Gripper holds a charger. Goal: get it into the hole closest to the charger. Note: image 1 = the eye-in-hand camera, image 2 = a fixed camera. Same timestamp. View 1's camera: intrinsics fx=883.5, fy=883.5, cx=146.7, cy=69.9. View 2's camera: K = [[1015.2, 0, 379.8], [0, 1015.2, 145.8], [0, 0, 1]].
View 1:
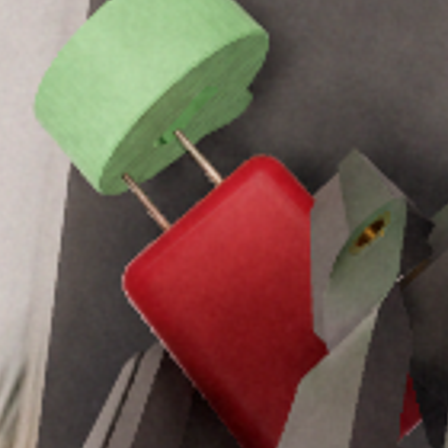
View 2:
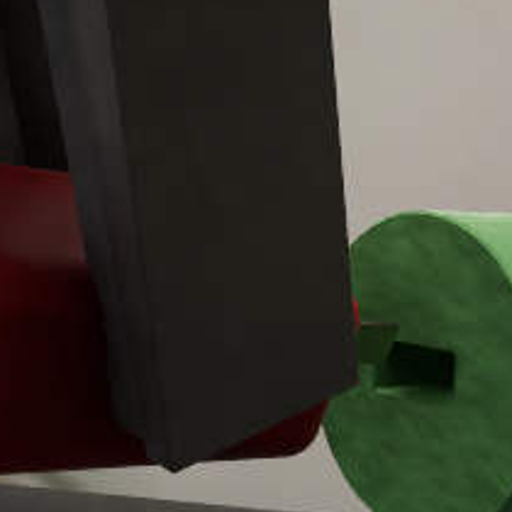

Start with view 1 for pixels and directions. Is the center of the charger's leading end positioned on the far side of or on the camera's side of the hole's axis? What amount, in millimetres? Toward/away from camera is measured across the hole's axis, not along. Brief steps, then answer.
View 1: leading end at (151, 155), hole at (186, 116)
View 2: leading end at (364, 319), hole at (412, 372)
Let g be the gap along the axis, d the offset away from view 1's camera, and s the offset to the right in view 1
s ≈ -9.9 mm
In view 1 it looks 0.9 mm out along the axis: 0.97 g + 0.25 d + 0.01 s = 0.9
In view 2 it looks -8.0 mm across the axis (down is positive): 0.84 d + 0.54 s = -8.0
Solving: g = 1.8 mm, d = -3.2 mm
So: Camera's side, 3.2 mm
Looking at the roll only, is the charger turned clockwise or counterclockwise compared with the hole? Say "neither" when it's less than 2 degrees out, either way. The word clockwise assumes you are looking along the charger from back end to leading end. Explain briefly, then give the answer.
Across its leading end, its midline runs from (123, 180) to (180, 131)
Matched to the hole, that would run from (128, 181) to (175, 128)
So it's rolled about 23° clockwise
So: Clockwise
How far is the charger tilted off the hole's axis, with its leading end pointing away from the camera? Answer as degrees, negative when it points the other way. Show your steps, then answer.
If it were straight, the charger would be seen about 76° from end-on
It's seen about 72° from end-on
Its back end leans 76 - 72 = 4° towards the camera, so its leading end points away from the camera
So: 4
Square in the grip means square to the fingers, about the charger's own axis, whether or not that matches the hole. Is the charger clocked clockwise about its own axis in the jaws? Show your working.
Across its leading end, its midline runs from (123, 180) to (180, 131)
Square in the fingers, that would run from (126, 181) to (177, 129)
So it's rolled about 17° clockwise
So: Yes
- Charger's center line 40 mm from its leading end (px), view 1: (296, 324)
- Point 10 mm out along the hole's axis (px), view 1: (221, 153)
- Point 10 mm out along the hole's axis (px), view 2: (358, 378)
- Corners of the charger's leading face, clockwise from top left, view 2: (344, 277), (402, 325), (386, 365), (329, 315)
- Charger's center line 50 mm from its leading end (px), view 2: (26, 309)
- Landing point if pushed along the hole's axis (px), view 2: (374, 319)
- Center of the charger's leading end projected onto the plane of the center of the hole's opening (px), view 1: (145, 148)
